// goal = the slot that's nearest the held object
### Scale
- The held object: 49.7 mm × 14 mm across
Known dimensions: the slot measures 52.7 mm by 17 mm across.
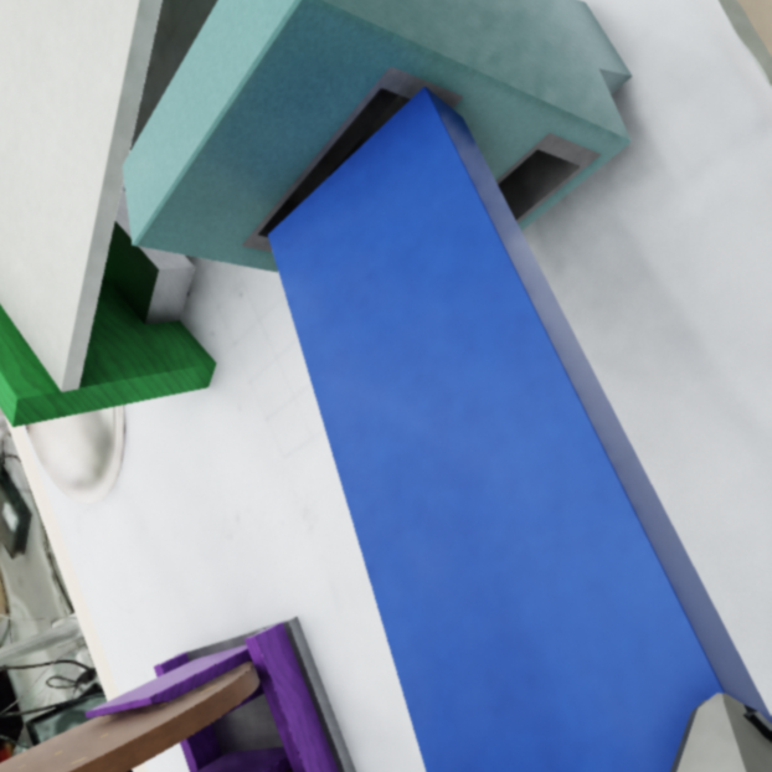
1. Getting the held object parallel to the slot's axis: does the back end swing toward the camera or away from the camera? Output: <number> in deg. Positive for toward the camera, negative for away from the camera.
-7
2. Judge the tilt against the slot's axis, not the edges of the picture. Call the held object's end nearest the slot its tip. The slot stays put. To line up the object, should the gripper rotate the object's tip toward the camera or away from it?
Rotate the tip 7° toward the camera.
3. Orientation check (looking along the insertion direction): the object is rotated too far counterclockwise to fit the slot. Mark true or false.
False
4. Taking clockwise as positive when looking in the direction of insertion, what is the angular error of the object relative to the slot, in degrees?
13°
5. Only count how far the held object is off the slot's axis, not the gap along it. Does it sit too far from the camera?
No.
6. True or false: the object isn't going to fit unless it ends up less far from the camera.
False
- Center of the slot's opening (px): x=343, y=177
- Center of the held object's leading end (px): x=361, y=177
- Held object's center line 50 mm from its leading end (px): x=431, y=356
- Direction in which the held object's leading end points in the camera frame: [-0.28, -0.82, 0.50]
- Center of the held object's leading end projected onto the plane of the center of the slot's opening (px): x=356, y=159
